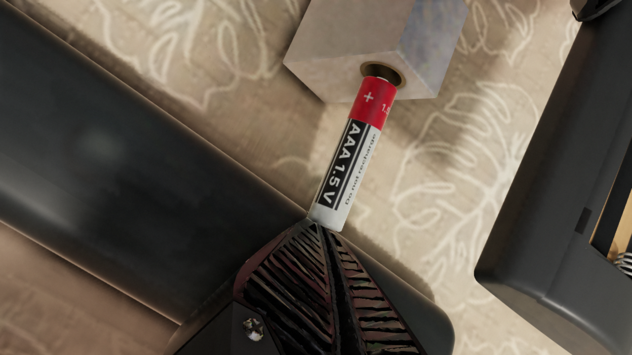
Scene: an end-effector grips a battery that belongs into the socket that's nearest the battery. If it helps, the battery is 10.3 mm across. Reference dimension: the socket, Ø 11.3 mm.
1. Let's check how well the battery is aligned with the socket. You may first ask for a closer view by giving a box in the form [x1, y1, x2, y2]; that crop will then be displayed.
[250, 0, 470, 220]
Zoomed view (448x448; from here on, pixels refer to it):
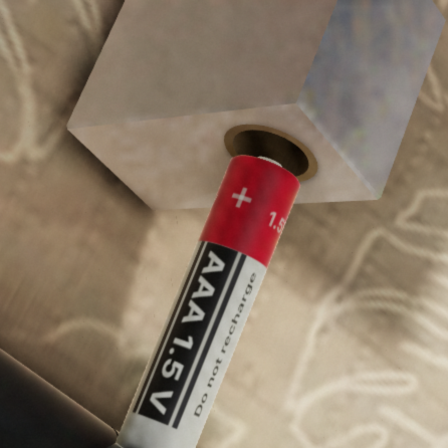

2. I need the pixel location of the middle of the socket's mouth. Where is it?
(270, 154)

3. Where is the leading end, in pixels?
(269, 162)

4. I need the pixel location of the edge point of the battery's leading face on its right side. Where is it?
(303, 175)

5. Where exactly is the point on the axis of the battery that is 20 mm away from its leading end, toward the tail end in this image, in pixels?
(215, 295)

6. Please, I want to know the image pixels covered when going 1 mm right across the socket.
7.1

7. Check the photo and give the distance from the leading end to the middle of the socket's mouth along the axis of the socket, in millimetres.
3.3

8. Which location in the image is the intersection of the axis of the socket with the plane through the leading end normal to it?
(262, 173)

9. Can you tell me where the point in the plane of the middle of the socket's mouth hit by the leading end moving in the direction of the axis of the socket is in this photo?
(277, 142)

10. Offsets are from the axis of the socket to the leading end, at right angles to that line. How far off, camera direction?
3.8 mm too close to the camera.

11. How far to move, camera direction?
3.8 mm away from the camera.

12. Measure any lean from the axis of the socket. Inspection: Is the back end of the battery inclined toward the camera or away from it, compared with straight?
The back end is inclined 14° away from the camera.

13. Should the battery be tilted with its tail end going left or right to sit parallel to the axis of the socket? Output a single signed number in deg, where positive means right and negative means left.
0
